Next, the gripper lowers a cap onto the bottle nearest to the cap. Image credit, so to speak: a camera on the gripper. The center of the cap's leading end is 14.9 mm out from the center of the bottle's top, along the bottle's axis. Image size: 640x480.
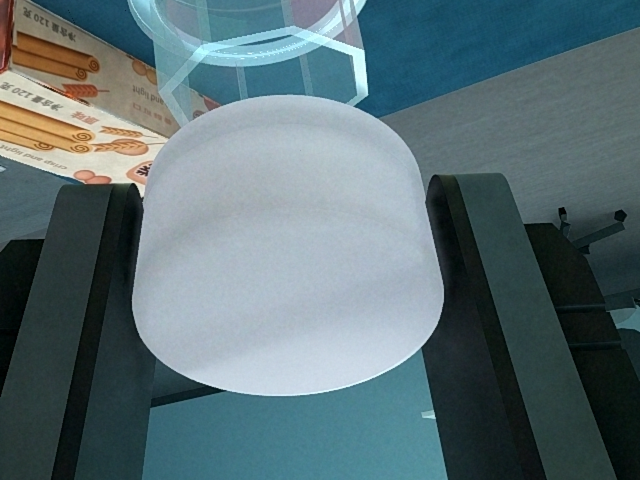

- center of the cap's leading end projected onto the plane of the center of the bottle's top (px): x=268, y=94
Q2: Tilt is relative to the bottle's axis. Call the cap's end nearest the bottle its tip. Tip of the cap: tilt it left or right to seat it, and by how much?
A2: Left by 4°
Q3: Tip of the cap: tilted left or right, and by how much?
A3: Right by 4°
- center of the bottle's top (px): x=268, y=94
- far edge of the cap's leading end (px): x=294, y=285
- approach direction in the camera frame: [-0.15, -0.93, 0.33]
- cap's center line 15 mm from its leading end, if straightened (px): x=303, y=328
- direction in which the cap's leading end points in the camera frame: [-0.07, -0.76, 0.65]
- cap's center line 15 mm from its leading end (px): x=290, y=309
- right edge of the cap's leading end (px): x=421, y=191
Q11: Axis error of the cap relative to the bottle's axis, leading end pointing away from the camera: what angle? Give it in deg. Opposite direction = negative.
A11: 21
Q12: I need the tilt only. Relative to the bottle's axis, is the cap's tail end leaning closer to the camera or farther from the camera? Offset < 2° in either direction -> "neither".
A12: closer
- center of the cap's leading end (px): x=285, y=204
